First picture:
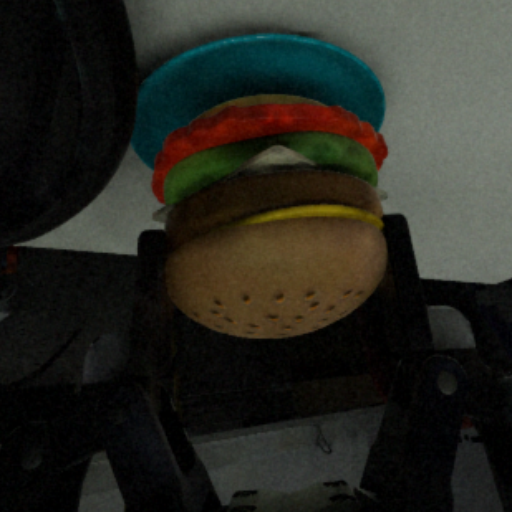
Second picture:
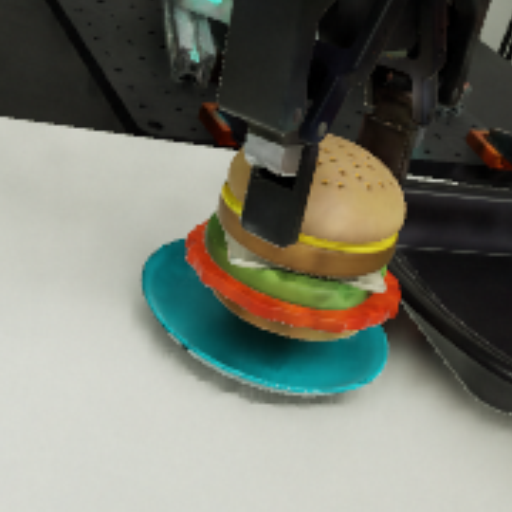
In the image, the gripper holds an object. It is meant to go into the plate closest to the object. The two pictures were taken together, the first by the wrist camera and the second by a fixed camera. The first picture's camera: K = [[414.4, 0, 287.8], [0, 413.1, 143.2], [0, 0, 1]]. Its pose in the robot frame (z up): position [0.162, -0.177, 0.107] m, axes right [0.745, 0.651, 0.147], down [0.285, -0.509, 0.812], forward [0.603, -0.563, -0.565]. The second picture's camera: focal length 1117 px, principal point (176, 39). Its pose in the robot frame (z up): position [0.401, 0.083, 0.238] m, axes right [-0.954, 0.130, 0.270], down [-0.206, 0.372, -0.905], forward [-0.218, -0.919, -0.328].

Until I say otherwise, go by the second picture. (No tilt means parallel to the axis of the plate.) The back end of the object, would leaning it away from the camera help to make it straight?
No
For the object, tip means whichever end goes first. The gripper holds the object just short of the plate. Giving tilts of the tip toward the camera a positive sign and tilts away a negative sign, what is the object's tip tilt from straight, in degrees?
+3°
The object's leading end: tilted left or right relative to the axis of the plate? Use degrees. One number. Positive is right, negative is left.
4
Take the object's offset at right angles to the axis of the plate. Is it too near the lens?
Yes
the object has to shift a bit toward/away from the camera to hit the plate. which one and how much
away, 2.0 mm
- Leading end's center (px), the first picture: (259, 142)
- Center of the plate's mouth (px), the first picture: (260, 134)
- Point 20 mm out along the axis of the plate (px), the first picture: (266, 177)
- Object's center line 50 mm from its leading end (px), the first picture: (275, 279)
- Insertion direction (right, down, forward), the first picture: [-0.15, -0.81, 0.56]
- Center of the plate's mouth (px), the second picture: (265, 306)
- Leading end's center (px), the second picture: (285, 297)
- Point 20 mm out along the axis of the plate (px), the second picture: (281, 263)
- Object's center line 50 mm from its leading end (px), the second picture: (318, 180)
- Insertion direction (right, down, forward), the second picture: [-0.27, 0.91, 0.33]
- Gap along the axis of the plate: 8.1 mm
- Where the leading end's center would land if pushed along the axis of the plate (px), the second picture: (279, 315)
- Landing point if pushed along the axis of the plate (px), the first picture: (257, 125)
